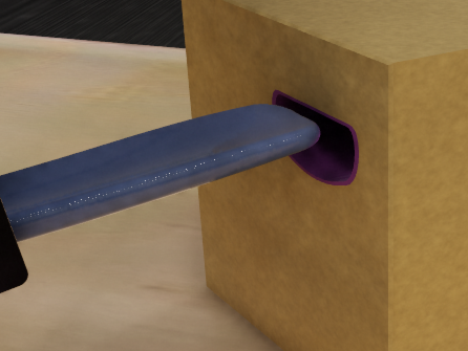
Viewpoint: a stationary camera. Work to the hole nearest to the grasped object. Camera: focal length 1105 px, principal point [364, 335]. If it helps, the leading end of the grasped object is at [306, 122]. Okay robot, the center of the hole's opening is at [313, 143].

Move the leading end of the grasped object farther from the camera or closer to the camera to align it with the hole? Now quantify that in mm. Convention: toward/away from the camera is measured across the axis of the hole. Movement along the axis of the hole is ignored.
Farther, 2 mm

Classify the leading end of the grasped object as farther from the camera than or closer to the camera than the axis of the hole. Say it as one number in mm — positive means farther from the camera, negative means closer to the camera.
-2

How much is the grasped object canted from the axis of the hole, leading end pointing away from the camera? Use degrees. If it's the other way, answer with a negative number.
-3

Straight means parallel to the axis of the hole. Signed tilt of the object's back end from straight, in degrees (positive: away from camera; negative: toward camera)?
+3°

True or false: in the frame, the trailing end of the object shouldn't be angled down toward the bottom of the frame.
True

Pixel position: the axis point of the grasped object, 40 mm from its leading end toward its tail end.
[59, 199]

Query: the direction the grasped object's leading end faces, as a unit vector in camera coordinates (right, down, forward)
[0.84, -0.35, 0.42]

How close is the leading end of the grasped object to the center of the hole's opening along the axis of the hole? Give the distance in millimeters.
2 mm

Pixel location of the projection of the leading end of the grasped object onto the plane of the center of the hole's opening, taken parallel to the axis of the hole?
[316, 120]

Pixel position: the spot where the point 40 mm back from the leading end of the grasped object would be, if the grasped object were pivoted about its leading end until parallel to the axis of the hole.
[55, 174]

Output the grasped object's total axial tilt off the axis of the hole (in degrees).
6°
